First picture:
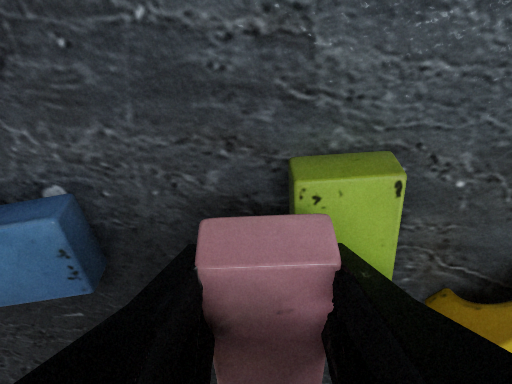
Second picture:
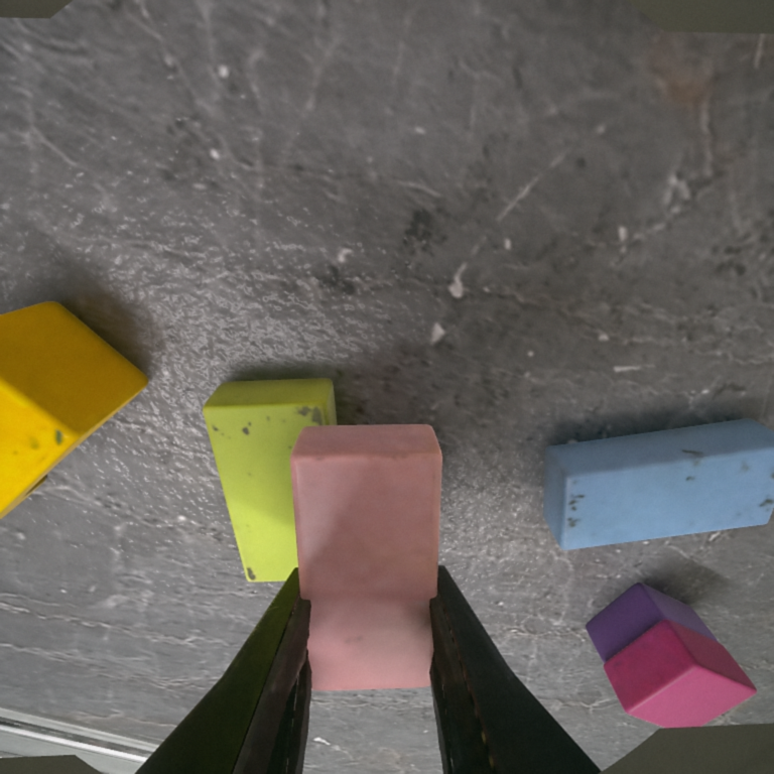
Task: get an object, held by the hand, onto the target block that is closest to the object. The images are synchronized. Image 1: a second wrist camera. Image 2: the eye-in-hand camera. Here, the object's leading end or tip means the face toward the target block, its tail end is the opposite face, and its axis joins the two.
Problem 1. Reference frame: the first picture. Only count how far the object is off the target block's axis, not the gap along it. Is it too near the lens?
Yes
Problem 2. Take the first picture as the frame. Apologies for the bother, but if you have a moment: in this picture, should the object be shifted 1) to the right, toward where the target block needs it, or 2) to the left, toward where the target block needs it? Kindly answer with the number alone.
1
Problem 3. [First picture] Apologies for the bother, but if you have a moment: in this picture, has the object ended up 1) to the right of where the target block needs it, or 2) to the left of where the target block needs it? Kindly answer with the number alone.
2
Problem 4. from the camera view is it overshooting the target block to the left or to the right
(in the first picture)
to the left
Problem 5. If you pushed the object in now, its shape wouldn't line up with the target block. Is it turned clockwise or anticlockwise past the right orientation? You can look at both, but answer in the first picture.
It's turned clockwise past it.
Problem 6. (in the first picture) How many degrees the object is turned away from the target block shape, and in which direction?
2° clockwise
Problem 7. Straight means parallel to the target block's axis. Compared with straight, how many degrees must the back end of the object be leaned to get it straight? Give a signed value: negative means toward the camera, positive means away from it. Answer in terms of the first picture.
-9°
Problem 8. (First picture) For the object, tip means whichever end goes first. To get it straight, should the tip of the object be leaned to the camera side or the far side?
Lean it 9° to the far side.
